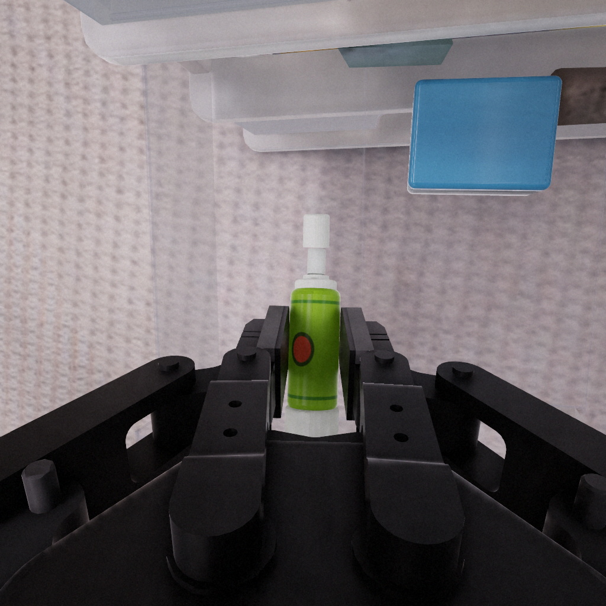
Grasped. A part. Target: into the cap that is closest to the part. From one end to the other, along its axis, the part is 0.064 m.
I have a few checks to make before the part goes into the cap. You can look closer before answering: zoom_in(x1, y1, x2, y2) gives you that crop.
zoom_in(280, 240, 380, 340)
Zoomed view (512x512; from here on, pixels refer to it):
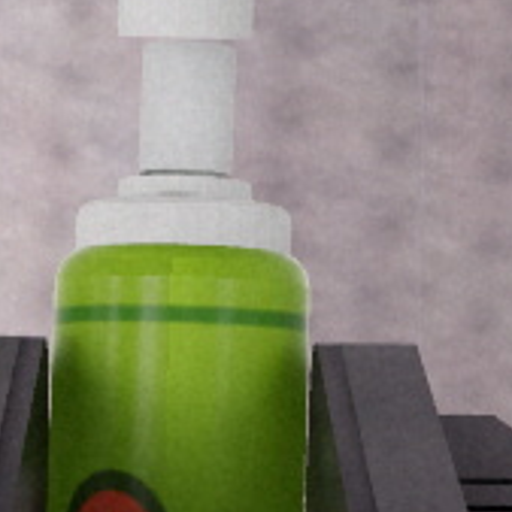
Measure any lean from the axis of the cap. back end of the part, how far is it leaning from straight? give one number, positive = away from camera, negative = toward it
-11°
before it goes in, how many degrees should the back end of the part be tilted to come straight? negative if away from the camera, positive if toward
-11°
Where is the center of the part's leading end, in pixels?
[189, 48]
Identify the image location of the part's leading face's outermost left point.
[143, 47]
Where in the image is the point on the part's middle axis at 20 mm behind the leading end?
[180, 336]
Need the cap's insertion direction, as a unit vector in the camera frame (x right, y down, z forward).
[0.01, -0.99, -0.14]
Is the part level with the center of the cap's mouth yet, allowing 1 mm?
Yes
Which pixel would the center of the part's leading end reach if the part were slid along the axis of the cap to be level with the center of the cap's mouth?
[189, 35]
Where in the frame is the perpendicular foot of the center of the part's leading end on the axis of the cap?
[184, 49]
